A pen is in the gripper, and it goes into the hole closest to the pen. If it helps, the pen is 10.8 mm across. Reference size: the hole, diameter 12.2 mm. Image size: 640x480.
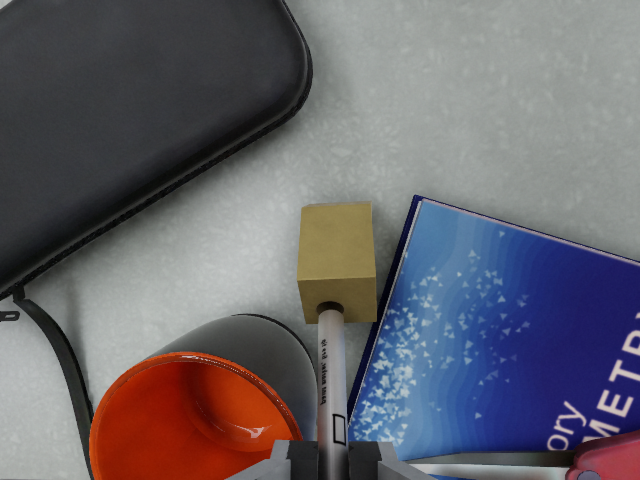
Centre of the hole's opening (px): (330, 309)
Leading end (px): (331, 316)
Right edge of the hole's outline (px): (344, 309)
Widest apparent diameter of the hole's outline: 28 px
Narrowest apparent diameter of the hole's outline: 16 px
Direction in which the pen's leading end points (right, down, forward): [0.01, -0.65, 0.76]
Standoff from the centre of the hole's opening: 3.4 mm
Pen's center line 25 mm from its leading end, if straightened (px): (330, 369)
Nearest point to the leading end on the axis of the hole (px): (330, 316)
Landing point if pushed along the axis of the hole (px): (331, 310)
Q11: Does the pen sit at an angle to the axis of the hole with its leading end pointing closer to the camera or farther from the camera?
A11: Farther
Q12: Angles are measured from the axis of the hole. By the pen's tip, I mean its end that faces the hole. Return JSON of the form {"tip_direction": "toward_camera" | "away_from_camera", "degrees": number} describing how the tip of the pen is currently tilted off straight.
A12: {"tip_direction": "away_from_camera", "degrees": 6}
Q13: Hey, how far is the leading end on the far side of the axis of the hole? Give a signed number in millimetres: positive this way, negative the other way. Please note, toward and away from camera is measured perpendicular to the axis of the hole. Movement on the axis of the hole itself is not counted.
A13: 0.3
